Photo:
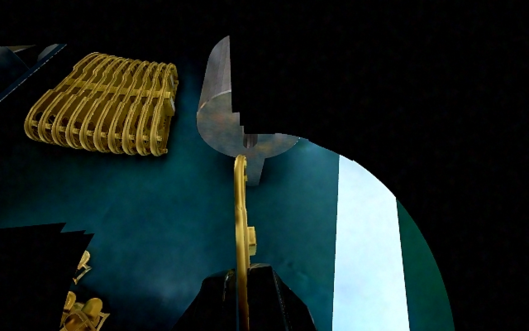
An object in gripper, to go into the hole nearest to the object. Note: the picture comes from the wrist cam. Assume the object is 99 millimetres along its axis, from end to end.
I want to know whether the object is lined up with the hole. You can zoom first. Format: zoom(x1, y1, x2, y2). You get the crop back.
zoom(80, 71, 340, 331)
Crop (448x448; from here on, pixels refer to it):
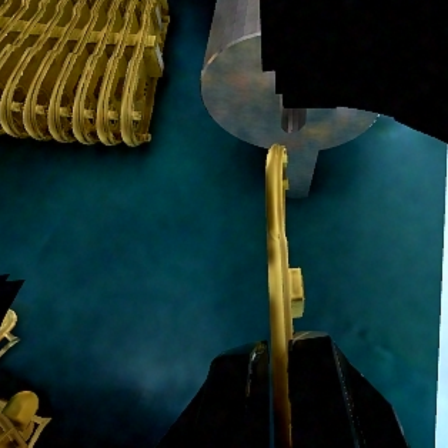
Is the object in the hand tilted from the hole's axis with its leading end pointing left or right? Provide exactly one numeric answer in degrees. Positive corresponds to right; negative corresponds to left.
-6
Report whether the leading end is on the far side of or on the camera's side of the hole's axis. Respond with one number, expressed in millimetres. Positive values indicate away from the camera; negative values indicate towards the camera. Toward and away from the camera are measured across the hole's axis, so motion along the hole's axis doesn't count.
+8.7
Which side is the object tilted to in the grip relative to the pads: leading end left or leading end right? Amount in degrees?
0 deg
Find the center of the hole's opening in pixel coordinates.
(293, 103)
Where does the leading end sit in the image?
(277, 154)
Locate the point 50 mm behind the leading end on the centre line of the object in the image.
(286, 308)
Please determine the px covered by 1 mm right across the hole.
3.0
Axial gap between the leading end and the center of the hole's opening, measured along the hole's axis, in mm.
15.0 mm
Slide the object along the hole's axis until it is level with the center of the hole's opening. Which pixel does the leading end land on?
(279, 118)
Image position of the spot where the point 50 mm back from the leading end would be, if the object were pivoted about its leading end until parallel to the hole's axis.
(266, 309)
